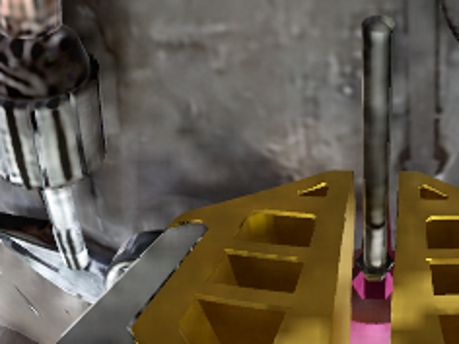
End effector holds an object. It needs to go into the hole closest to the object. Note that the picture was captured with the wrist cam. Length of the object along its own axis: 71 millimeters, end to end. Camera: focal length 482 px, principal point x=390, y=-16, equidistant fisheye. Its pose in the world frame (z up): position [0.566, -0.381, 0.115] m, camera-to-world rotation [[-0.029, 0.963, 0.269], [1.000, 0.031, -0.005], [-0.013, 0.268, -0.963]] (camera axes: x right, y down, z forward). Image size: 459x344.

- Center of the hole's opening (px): x=374, y=283
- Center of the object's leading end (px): x=374, y=269
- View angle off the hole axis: 39°
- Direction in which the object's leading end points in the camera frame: [-0.03, 0.89, 0.45]
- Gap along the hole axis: 5 mm
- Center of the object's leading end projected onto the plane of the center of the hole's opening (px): x=374, y=282
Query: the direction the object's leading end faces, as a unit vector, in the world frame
[0.98, 0.00, -0.19]
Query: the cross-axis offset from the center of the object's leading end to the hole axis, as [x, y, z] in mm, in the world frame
[0.0, -0.1, 0.3]
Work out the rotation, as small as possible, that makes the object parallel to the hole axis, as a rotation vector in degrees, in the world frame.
[0, -11, 0]
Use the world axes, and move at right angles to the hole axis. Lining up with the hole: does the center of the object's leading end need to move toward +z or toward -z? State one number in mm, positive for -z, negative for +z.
0
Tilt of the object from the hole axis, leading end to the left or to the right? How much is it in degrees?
0°
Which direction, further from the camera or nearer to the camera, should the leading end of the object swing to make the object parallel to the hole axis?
Nearer
